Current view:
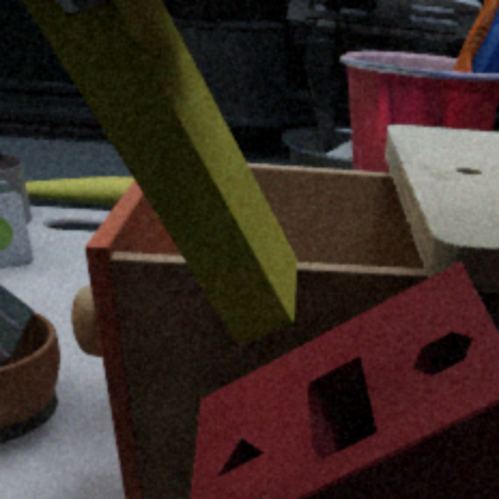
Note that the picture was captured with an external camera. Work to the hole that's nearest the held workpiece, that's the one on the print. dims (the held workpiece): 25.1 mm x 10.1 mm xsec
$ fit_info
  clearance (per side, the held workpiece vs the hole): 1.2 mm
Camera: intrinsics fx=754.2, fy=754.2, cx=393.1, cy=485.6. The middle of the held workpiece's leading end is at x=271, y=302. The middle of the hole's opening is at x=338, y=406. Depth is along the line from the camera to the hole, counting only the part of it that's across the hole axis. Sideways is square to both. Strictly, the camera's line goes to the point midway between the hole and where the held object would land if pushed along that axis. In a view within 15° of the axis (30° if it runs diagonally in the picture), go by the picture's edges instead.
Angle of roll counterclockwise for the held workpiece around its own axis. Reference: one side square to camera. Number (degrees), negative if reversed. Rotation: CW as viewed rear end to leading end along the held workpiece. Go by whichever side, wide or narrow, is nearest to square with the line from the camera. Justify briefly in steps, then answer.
Across its leading end, its midline runs from x=246, y=313 to x=296, y=291
Square to the camera, that would run from x=246, y=316 to x=296, y=288
So it's rolled about 15° clockwise
=> -15

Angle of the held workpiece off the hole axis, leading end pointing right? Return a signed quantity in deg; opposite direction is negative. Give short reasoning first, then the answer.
Leading end at x=271, y=302
30 mm back along its center line: x=172, y=128
If it were straight, that would be at x=160, y=136
The difference has a component of 14.2 px right
At about 6.87 px/mm, that's 14.2 / 6.87 = 2.1 mm
Its rear end leans asin(2.1 / 30) = 4° that way, so its leading end points left
=> -4

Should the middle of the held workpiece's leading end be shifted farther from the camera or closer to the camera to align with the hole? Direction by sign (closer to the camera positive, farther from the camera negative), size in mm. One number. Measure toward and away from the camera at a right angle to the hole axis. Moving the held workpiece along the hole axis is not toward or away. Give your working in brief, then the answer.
Leading end at x=271, y=302, hole at x=338, y=406
Gap along the axis ≈ 24.3 mm
Pushed straight in, it lands at x=340, y=406
Its miss has a component of 0.7 px closer to the camera
Scale that way ≈ 2.68 px/mm
Offset = 0.7 / 2.68 = 0.3 mm
=> -0.3

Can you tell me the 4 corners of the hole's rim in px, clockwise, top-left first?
x=306, y=383, x=360, y=355, x=377, y=432, x=314, y=463

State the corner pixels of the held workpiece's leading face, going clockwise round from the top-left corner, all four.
x=251, y=282, x=298, y=261, x=294, y=326, x=240, y=349

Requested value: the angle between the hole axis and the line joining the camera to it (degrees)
60

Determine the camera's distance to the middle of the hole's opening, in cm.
14.4 cm

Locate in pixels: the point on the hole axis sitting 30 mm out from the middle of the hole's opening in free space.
x=251, y=274

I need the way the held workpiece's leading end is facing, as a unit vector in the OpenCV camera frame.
[0.38, 0.69, 0.61]

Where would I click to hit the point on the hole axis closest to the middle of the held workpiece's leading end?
x=269, y=302
